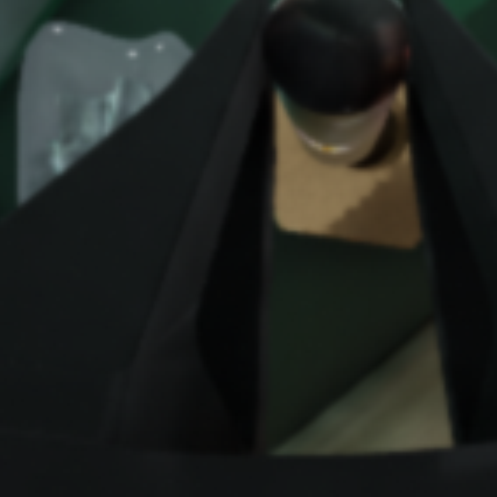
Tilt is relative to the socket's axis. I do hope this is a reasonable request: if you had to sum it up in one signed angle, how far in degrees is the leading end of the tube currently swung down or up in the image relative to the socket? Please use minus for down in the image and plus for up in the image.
-5.9°
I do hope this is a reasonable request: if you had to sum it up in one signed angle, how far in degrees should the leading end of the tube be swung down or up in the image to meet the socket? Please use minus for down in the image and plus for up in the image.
+5.9°
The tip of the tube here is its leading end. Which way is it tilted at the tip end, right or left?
right
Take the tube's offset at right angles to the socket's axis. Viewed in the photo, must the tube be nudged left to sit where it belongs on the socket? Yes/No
No
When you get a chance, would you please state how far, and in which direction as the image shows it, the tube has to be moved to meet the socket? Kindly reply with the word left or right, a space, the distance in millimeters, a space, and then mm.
right 11.8 mm
